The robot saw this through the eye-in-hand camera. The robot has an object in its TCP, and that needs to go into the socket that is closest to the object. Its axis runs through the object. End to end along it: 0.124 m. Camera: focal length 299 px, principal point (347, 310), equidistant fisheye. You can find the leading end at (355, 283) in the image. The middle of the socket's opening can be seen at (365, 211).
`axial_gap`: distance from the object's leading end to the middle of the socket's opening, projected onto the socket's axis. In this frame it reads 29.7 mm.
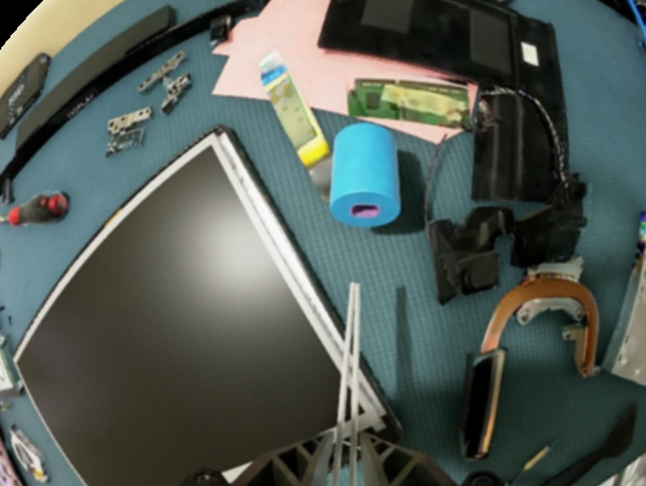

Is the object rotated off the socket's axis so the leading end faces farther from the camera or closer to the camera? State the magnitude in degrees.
Closer, 7°
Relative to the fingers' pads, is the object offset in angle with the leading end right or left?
Right
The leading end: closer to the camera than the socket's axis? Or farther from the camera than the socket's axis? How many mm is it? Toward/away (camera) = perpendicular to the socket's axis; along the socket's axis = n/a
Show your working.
Leading end at (355, 283), socket at (365, 211)
Gap along the axis ≈ 29.7 mm
Pushed straight in, it lands at (356, 214)
Its miss has a component of 4.1 px farther from the camera
Scale that way ≈ 1.23 px/mm
Offset = 4.1 / 1.23 = 3.3 mm
=> Farther, 3.3 mm
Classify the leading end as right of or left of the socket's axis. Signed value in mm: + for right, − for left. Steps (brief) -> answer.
Leading end at (355, 283), socket at (365, 211)
Gap along the axis ≈ 29.7 mm
Pushed straight in, it lands at (356, 214)
Its miss has a component of 8.4 px left
Scale that way ≈ 2.45 px/mm
Offset = 8.4 / 2.45 = 3.4 mm
=> -3.4
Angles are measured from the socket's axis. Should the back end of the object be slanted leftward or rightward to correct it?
It should be slanted rightward.
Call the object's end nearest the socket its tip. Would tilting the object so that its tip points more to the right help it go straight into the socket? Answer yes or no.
no
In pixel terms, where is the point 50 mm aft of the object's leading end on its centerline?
(348, 414)
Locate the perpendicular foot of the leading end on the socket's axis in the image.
(364, 280)
